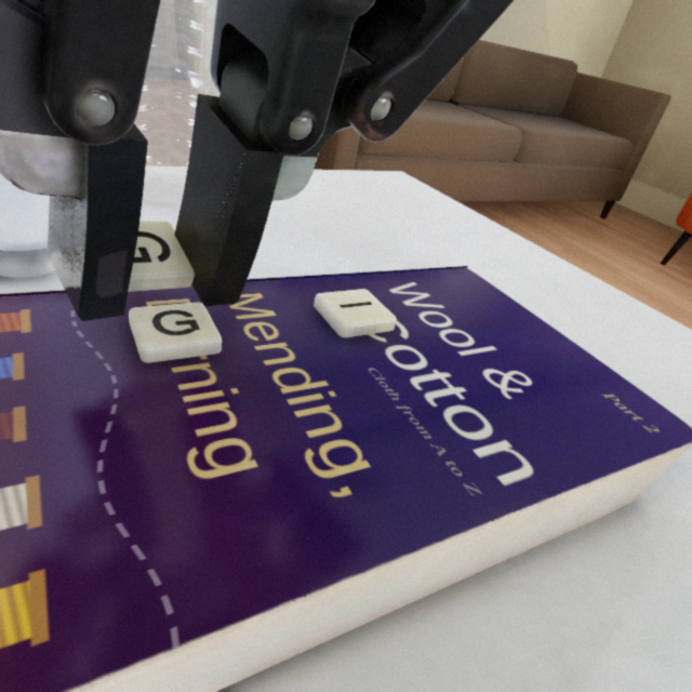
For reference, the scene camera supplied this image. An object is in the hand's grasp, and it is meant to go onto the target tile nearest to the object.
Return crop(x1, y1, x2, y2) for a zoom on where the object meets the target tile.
crop(0, 160, 290, 450)
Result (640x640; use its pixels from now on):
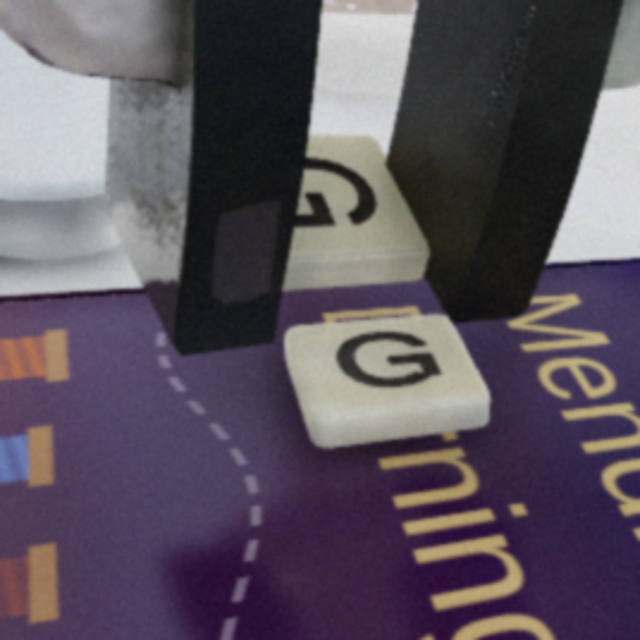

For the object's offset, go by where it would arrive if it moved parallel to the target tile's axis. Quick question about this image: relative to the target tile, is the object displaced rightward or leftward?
It's displaced leftward.

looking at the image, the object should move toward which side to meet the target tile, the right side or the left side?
the right side

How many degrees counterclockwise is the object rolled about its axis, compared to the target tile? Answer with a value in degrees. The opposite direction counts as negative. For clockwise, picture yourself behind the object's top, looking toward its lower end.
8

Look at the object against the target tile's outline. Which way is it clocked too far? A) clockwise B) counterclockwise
B

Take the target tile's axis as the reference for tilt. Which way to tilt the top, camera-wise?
Away from the camera.

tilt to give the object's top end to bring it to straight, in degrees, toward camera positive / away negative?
-16°

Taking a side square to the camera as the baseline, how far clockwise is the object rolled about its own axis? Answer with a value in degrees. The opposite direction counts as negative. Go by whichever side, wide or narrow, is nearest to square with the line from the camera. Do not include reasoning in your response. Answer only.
-24

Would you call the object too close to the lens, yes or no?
No

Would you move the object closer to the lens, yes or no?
Yes

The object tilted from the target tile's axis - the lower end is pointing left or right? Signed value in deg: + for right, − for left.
-10

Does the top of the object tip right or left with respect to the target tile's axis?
Right
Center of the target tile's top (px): [386, 358]
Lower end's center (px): [310, 222]
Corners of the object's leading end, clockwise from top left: [187, 161], [370, 161], [429, 281], [239, 295]
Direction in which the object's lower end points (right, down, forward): [-0.42, 0.62, 0.66]
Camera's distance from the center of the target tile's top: 13.3 cm
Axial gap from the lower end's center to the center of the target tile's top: 15.2 mm
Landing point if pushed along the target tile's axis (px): [315, 344]
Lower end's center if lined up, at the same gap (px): [386, 238]
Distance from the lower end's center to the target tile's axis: 8.1 mm
